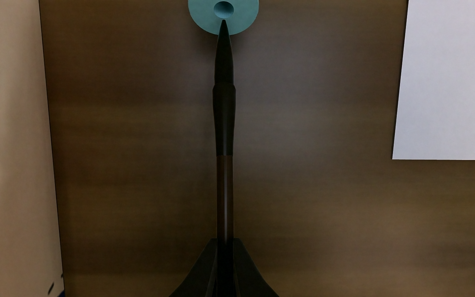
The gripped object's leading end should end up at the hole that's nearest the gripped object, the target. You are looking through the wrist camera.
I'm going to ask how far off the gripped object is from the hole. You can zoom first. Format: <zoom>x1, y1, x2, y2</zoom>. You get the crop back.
<zoom>170, 0, 270, 100</zoom>
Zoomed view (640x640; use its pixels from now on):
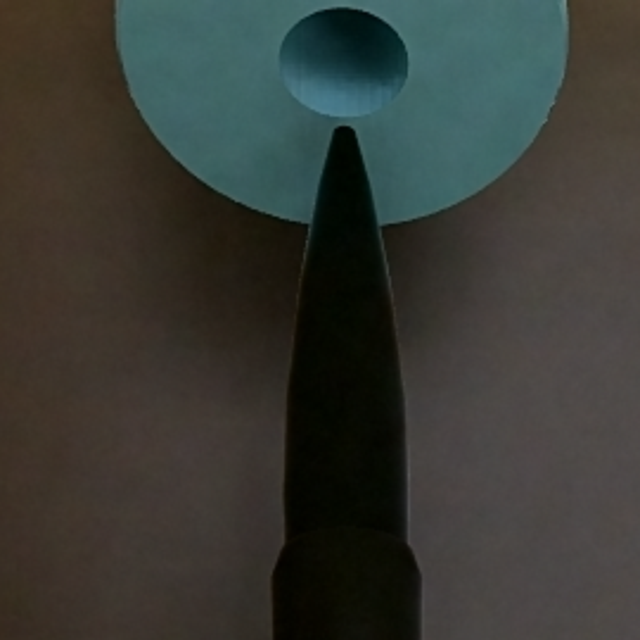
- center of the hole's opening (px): [343, 64]
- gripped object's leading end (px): [344, 127]
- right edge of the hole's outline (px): [408, 66]
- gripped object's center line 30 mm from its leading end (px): [346, 463]
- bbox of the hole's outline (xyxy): [278, 7, 408, 117]
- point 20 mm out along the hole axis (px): [345, 274]
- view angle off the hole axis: 44°
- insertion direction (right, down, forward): [-0.02, -0.96, 0.28]
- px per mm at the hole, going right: 12.5
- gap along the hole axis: 1.8 mm
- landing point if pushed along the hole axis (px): [343, 109]

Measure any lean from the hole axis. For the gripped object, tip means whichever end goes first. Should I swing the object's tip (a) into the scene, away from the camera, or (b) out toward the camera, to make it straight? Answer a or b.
a

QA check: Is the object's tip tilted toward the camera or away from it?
The tip is tilted 5° toward the camera.

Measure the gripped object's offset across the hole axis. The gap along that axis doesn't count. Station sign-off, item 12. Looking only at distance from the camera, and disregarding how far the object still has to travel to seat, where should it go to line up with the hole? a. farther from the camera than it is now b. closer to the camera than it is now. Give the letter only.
b
